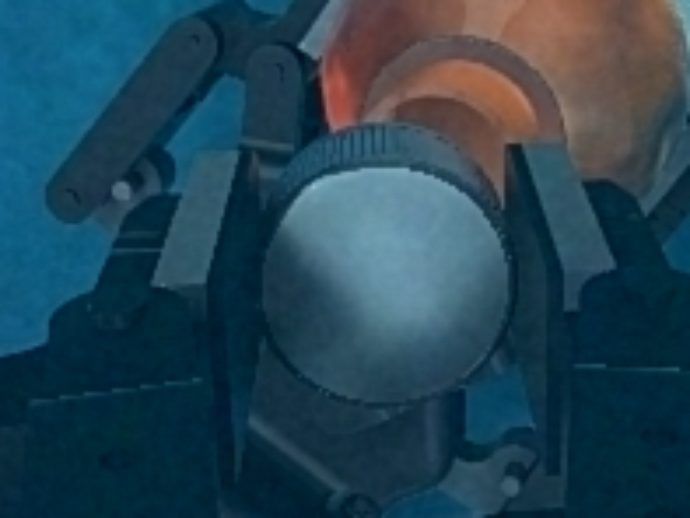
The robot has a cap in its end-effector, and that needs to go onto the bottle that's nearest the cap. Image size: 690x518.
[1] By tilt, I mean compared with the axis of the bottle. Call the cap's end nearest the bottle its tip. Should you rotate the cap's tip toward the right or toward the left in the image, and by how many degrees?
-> Toward the right, 15°
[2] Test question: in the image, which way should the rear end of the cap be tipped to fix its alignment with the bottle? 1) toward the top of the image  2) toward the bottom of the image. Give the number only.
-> 2
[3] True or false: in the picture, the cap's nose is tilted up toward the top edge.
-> False
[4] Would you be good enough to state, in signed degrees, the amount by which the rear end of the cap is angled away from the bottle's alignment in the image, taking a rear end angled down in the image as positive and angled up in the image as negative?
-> -3°
